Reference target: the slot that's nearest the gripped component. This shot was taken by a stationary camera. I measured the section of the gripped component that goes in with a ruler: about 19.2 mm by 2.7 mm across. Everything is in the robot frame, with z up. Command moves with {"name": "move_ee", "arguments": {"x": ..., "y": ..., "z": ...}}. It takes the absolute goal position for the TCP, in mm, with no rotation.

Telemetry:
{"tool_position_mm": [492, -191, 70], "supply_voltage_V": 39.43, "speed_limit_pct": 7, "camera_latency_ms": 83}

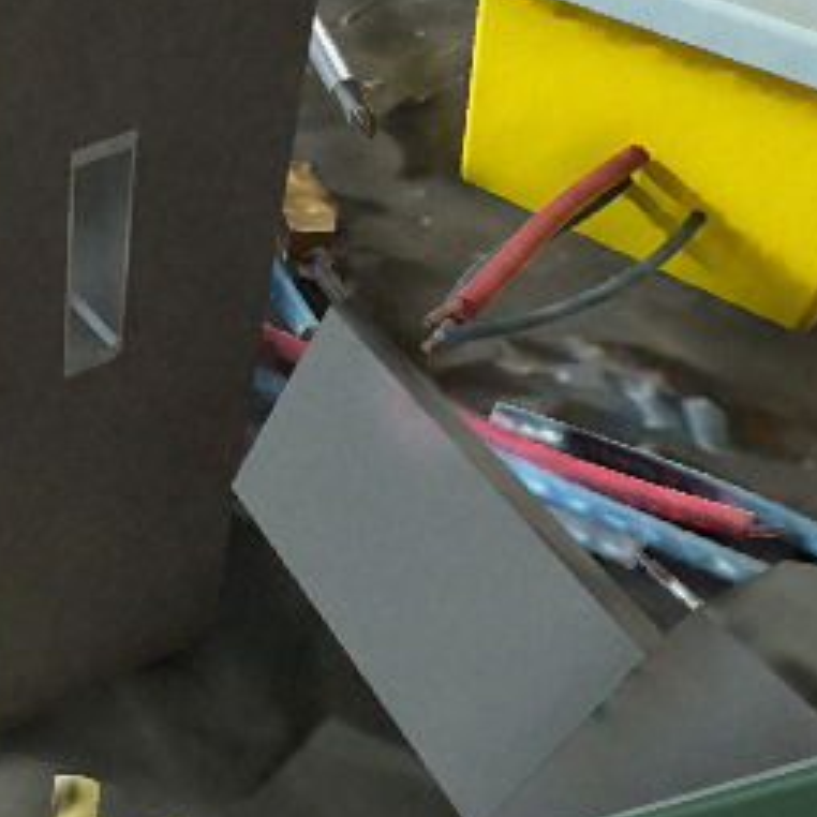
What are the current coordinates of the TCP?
[492, -191, 70]
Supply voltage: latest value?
39.43 V
